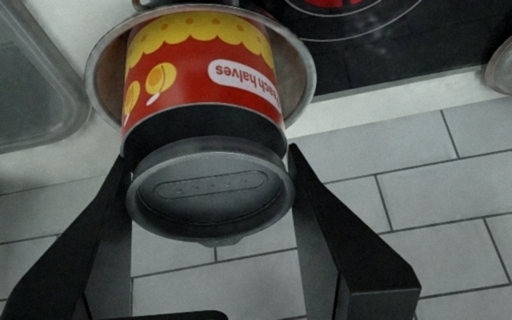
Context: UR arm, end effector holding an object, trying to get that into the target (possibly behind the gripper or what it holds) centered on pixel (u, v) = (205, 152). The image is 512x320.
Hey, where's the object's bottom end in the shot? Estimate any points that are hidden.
(210, 182)
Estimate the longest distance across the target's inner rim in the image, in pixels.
160
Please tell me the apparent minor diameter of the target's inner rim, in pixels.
87
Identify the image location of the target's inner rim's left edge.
(124, 157)
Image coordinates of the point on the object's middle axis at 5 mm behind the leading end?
(211, 193)
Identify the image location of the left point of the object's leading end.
(132, 187)
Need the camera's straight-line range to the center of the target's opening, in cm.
19.0 cm
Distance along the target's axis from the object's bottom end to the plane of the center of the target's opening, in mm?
9.0 mm
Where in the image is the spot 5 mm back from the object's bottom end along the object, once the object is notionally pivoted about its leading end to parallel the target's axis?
(211, 193)
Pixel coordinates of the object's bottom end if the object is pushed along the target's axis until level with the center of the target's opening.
(209, 163)
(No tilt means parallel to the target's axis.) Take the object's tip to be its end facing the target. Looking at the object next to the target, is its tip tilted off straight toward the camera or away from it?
Its tip is tilted off away from the camera.
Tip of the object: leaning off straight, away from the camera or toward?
Away
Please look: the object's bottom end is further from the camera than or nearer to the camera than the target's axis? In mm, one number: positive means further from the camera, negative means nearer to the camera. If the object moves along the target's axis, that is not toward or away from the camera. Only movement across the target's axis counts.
+8.3
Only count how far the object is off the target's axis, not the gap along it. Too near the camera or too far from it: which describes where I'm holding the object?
Too far from it.
